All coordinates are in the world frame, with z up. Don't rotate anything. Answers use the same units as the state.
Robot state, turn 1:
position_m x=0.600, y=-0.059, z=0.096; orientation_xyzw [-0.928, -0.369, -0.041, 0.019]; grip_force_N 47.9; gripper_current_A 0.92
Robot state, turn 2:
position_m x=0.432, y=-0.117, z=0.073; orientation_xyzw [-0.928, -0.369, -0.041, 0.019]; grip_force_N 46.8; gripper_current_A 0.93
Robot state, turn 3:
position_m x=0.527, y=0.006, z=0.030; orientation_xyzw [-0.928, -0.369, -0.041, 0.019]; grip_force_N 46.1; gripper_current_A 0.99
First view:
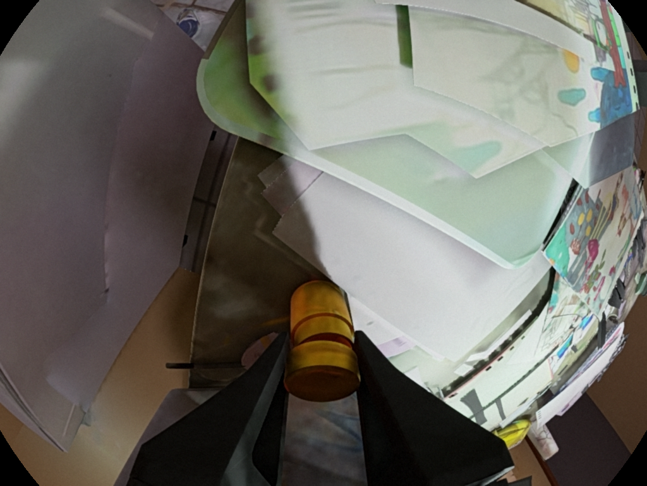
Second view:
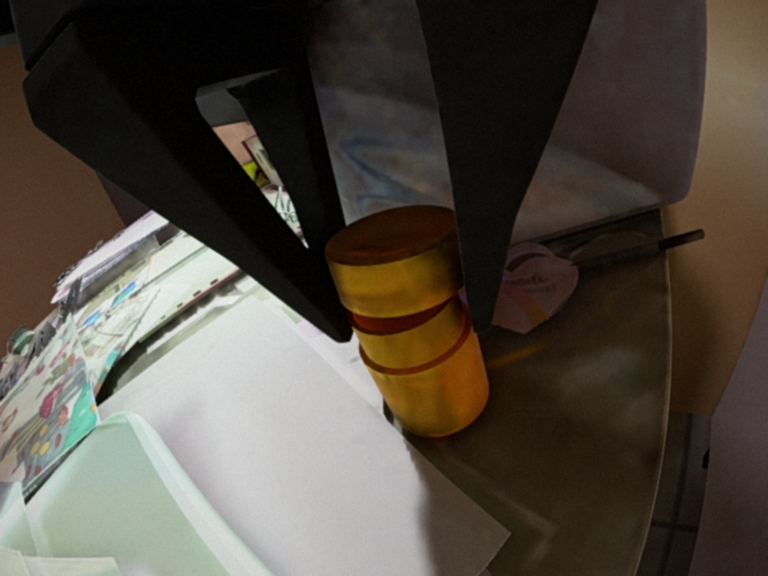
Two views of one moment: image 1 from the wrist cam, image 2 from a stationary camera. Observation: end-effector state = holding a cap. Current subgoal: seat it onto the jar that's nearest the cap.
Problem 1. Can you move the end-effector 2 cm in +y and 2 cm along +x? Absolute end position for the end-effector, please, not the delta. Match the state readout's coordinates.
x=0.547, y=0.026, z=0.030
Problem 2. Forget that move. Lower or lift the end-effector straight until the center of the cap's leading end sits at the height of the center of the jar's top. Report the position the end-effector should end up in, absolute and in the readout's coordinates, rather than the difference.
x=0.527, y=0.006, z=0.027
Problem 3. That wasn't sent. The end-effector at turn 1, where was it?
x=0.600, y=-0.059, z=0.096
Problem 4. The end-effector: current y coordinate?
0.006 m
